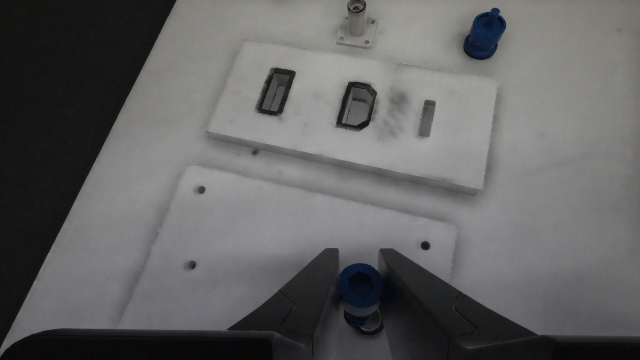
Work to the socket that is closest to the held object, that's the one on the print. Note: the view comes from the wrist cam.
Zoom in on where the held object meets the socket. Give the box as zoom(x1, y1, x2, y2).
zoom(300, 260, 400, 360)
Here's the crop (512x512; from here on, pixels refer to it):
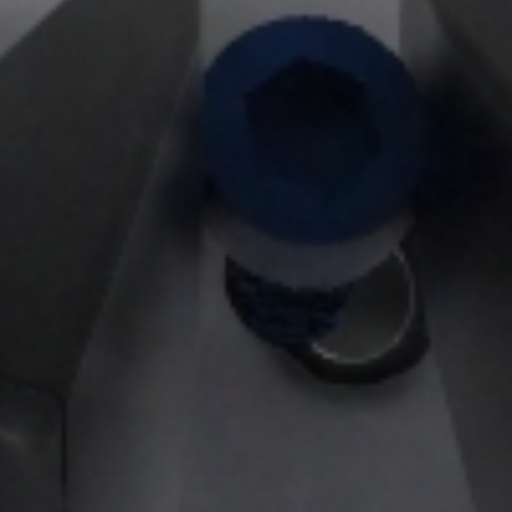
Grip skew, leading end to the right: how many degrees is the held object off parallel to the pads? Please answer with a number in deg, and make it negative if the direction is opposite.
0
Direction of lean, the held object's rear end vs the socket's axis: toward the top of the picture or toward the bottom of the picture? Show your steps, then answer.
Leading end at (286, 283)
20 mm back along its center line: (302, 176)
If it were straight, that would be at (281, 284)
The difference has a component of 108.0 px toward the top of the picture
At about 18.93 px/mm, that's 108.0 / 18.93 = 5.7 mm
Its rear end leans asin(5.7 / 20) = 17° that way, so its leading end points toward the bottom of the picture
Answer: Up
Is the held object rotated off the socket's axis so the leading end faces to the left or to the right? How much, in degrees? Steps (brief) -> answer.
Leading end at (286, 283)
20 mm back along its center line: (302, 176)
If it were straight, that would be at (281, 284)
The difference has a component of 24.8 px to the right
At about 17.99 px/mm, that's 24.8 / 17.99 = 1.4 mm
Its rear end leans asin(1.4 / 20) = 4° that way, so its leading end points to the left
Answer: 4° left
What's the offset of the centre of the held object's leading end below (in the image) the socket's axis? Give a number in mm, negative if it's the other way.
-0.6
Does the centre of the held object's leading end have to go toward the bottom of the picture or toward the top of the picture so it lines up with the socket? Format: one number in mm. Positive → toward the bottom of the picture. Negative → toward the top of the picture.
0.6
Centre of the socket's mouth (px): (349, 292)
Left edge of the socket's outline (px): (283, 292)
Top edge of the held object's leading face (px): (283, 220)
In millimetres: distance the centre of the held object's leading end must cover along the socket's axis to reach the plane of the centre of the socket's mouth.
Can't tell exactly from nearly end-on: probably 0 to 13 mm. A side view would settle it.
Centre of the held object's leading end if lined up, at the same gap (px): (350, 292)
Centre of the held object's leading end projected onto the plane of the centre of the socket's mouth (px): (287, 283)
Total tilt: 17°
